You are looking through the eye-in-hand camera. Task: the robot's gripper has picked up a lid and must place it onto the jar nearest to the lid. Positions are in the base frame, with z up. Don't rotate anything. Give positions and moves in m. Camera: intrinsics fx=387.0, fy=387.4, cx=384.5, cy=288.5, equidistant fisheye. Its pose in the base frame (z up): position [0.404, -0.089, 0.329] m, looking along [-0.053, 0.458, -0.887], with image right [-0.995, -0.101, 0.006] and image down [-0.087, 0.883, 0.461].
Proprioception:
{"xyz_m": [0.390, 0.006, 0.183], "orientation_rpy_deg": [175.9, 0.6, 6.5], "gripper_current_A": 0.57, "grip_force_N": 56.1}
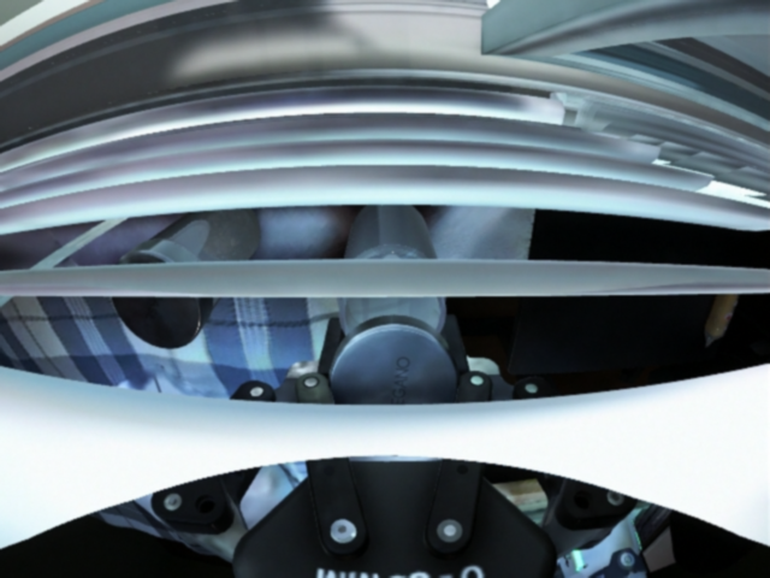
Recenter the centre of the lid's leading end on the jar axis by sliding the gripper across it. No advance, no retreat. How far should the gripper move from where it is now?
[0.002, -0.019, 0.000]
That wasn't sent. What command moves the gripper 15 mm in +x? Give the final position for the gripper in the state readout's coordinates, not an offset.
[0.405, 0.006, 0.183]
